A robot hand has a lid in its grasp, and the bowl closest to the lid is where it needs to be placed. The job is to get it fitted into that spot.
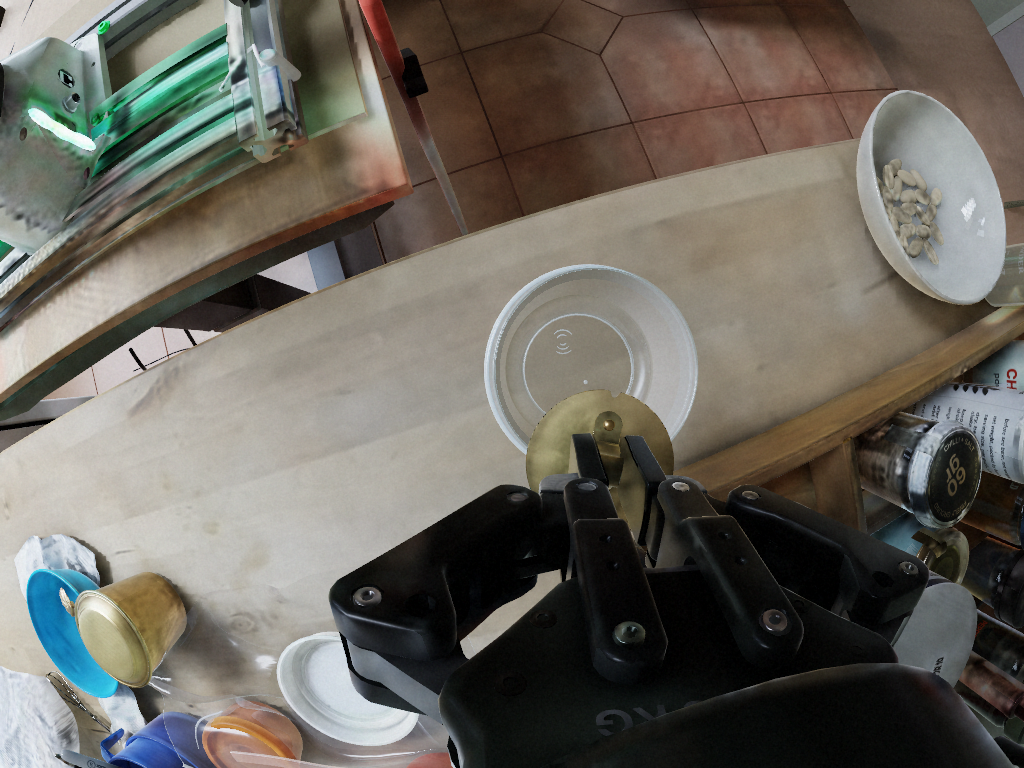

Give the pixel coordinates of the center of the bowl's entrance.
(598, 371)
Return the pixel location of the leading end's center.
(600, 463)
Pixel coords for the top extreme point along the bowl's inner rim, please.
(597, 268)
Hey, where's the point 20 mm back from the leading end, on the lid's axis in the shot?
(603, 469)
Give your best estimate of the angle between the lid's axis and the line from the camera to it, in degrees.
7°
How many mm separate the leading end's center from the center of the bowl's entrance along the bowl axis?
Can't tell exactly when looking along the axis: probably 1 to 22 mm. A side view would help.
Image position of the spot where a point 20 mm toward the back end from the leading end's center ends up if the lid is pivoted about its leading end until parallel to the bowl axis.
(609, 474)
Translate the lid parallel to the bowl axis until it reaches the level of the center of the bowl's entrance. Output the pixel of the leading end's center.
(598, 460)
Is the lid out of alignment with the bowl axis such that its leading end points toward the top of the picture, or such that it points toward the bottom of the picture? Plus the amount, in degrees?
Down, 6°
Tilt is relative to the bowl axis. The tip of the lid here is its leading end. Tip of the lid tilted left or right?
Right
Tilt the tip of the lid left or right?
Left
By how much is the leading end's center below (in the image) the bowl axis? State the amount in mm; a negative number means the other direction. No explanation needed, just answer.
37
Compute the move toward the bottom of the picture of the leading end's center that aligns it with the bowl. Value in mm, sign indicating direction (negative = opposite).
-37
